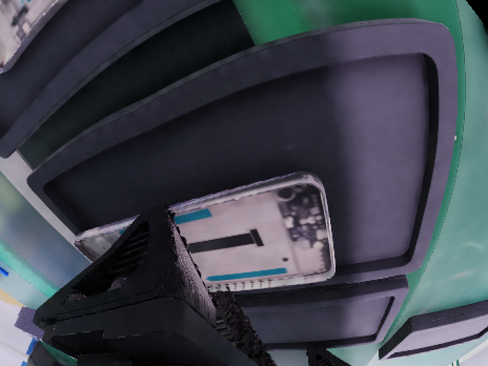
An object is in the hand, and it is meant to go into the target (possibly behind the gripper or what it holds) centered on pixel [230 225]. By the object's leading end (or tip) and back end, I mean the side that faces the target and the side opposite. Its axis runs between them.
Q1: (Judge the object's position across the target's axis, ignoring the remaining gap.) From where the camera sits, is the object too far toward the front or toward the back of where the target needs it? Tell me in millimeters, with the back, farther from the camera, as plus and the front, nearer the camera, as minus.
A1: +24.4 mm

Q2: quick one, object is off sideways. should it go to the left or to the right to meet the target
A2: to the right

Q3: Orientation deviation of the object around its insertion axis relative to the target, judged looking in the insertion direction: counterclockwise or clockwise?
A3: counterclockwise

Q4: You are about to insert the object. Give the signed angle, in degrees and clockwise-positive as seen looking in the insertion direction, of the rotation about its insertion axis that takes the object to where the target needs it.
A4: +2°

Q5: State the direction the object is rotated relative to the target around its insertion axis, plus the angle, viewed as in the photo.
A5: counterclockwise, 2°
